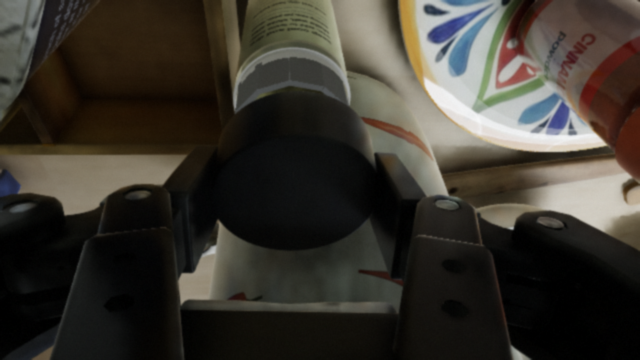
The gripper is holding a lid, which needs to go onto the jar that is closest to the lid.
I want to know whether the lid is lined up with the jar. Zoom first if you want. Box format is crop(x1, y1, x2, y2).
crop(160, 0, 420, 260)
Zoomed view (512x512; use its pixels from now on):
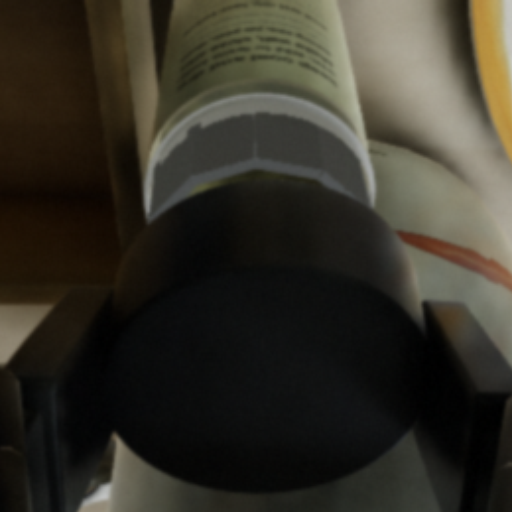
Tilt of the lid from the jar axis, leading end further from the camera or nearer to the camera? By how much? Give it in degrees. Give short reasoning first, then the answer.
If it were straight, the lid would be seen about 41° from end-on
It's seen about 41° from end-on
Its tail end leans 41 - 41 = 0°
So: 0°
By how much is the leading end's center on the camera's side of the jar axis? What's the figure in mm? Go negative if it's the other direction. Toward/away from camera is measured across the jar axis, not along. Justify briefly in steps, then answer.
Leading end at (266, 308), jar at (264, 265)
Gap along the axis ≈ 16.9 mm
Pushed straight on, it lands at (264, 246)
Its miss has a component of 19.1 px nearer to the camera
Scale that way ≈ 4.4 px/mm
Offset = 19.1 / 4.4 = 4.3 mm
So: 4.3
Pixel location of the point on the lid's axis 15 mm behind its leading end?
(268, 374)
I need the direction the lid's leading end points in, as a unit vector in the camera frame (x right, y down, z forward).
[-0.06, -0.70, 0.71]
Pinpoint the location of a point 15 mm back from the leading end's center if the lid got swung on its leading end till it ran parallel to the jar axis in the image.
(268, 374)
